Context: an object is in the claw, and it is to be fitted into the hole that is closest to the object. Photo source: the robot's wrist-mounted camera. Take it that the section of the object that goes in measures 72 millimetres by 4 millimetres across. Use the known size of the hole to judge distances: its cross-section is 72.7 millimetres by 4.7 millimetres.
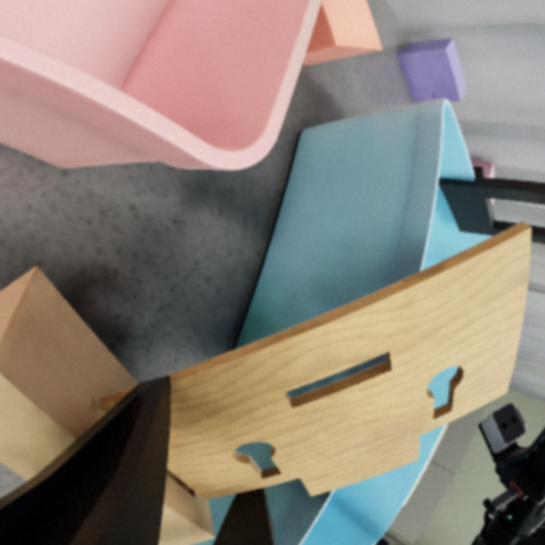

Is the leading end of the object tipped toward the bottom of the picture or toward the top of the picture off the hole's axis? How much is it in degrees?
6 degrees up

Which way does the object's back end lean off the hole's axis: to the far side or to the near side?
Near side

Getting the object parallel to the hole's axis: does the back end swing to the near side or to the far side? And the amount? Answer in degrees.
7 degrees to the far side

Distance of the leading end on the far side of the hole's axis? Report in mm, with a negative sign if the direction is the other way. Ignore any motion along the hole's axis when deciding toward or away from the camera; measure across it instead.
-1.4

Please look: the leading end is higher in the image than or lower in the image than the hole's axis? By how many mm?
1.7 mm lower

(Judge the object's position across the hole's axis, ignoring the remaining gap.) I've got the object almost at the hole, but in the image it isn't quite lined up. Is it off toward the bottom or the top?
bottom

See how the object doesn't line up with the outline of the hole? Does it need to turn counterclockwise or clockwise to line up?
counterclockwise

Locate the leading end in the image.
(161, 459)

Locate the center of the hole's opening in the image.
(152, 457)

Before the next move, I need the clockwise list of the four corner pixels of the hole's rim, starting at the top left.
(91, 397), (193, 488), (195, 497), (90, 408)

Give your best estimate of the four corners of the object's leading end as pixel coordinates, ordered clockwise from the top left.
(101, 397), (205, 491), (204, 500), (98, 407)

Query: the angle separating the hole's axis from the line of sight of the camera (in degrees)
66

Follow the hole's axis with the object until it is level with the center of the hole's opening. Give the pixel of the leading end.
(152, 462)
